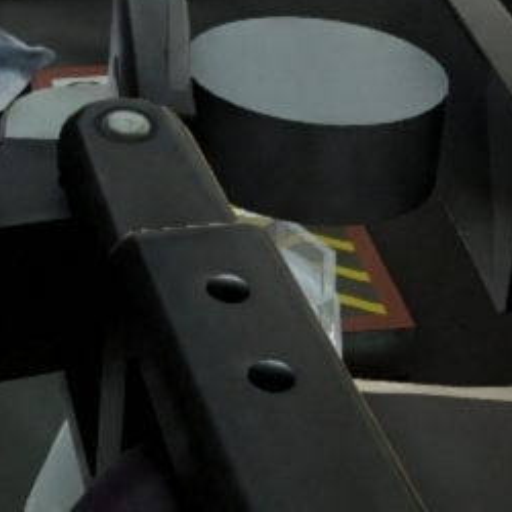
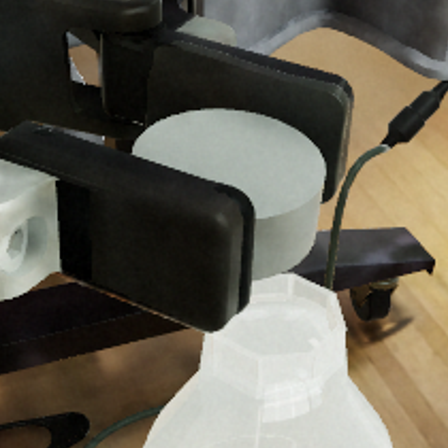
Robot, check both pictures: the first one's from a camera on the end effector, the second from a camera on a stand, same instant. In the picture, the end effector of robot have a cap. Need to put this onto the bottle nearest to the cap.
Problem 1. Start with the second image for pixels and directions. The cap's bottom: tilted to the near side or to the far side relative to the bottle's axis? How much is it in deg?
far side, 3°
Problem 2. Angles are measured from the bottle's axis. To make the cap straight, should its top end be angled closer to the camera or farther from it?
It should be angled farther from the camera.
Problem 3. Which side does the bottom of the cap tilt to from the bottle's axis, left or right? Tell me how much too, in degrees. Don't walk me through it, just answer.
left, 4°
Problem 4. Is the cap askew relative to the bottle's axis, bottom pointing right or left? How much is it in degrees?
left, 4°
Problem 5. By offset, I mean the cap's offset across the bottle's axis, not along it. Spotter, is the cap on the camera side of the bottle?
Yes
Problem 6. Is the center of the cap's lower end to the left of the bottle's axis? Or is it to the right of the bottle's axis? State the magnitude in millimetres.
left, 9.0 mm
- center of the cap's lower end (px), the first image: (305, 160)
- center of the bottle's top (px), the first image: (243, 262)
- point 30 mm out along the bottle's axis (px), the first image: (259, 55)
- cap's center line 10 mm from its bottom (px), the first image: (312, 82)
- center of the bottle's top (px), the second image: (276, 314)
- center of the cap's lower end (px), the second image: (224, 221)
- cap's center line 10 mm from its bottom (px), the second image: (229, 170)
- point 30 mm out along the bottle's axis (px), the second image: (283, 168)
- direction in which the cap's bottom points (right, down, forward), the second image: [-0.13, 0.78, 0.61]
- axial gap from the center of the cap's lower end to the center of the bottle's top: 20.4 mm
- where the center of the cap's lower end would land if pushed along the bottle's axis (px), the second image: (224, 318)
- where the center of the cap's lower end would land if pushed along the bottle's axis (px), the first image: (291, 301)
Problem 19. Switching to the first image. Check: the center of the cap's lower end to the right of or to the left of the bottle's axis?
right
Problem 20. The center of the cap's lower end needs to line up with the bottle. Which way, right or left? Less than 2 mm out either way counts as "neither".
left
